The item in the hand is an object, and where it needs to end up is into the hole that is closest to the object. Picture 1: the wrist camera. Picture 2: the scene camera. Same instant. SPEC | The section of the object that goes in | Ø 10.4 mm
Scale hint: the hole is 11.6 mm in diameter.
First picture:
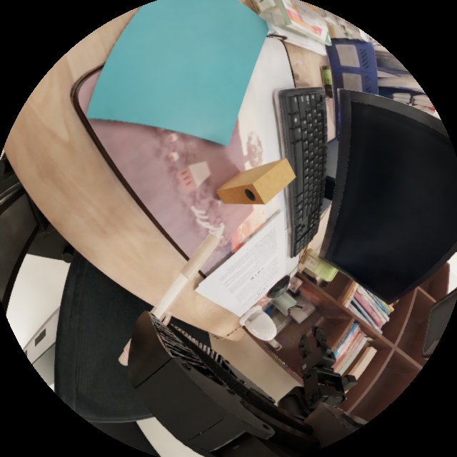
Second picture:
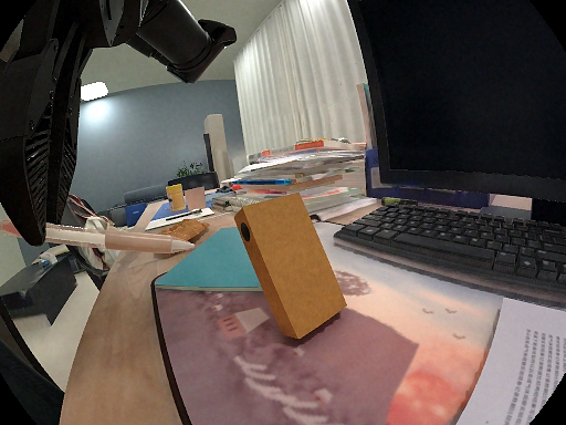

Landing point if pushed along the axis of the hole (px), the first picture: (253, 200)
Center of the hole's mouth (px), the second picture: (245, 232)
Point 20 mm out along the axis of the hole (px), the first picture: (233, 208)
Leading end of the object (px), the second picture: (194, 245)

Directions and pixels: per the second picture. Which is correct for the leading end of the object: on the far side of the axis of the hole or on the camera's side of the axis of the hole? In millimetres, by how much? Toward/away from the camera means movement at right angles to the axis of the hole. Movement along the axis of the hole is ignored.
Camera's side, 5.2 mm

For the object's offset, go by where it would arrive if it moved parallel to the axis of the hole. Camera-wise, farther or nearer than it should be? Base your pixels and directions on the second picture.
Nearer
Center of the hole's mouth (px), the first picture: (250, 195)

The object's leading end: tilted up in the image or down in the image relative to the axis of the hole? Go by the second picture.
Down

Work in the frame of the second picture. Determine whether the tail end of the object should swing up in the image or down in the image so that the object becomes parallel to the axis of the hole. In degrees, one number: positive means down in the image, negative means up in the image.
19
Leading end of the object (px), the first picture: (223, 225)
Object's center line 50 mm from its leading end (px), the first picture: (186, 275)
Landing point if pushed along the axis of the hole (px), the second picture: (247, 228)
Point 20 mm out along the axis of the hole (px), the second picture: (217, 241)
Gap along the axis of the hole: 35.2 mm

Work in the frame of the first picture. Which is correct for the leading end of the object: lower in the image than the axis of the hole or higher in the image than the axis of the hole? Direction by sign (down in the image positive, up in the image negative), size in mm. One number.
5.4

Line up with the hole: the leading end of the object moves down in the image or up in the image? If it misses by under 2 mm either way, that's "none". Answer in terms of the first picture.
Up

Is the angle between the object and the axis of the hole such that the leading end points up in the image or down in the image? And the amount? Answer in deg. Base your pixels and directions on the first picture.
Up, 11°

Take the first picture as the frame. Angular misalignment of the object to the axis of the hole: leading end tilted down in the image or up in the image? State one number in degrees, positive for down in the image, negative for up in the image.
-11
